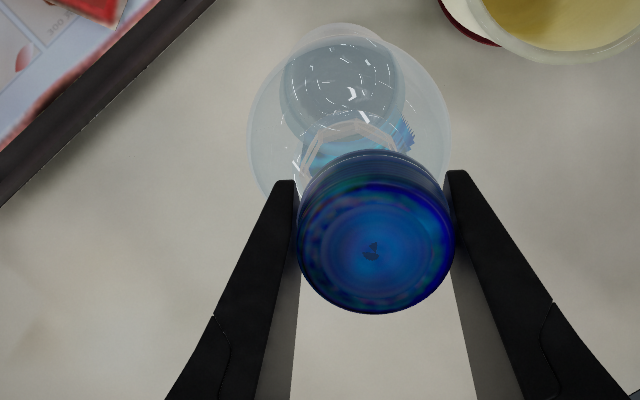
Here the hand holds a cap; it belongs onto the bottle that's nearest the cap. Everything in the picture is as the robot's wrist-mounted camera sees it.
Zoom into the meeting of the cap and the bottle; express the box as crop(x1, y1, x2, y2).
crop(200, 60, 450, 310)
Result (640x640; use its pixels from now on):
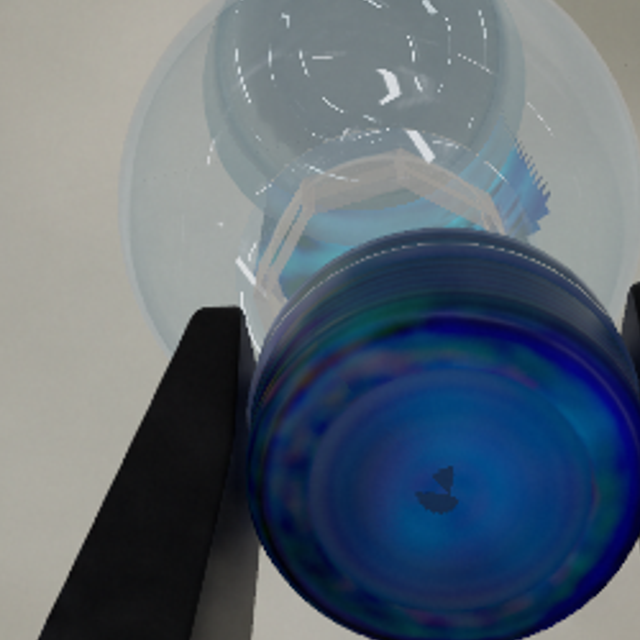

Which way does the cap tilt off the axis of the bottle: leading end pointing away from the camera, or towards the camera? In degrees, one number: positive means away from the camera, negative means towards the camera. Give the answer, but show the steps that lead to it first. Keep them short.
If it were straight, the cap would be seen about 22° from end-on
It's seen about 28° from end-on
Its tail end leans 28 - 22 = 6° away from the camera, so its leading end points towards the camera
Answer: -6

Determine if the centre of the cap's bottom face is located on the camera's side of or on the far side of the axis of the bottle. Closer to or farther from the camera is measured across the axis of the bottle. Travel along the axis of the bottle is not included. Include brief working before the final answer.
Leading end at (439, 400), bottle at (390, 307)
Gap along the axis ≈ 20.6 mm
Pushed straight on, it lands at (425, 324)
Its miss has a component of 21.9 px away from the camera
Scale that way ≈ 9.48 px/mm
Offset = 21.9 / 9.48 = 2.3 mm
Answer: far side

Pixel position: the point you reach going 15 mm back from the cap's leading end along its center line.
(449, 490)

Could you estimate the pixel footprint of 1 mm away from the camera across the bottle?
9.5

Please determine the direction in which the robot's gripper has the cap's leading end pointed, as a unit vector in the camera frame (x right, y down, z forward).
[0.04, -0.44, 0.90]

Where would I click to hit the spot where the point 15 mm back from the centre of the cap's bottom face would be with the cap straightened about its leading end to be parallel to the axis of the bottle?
(453, 472)
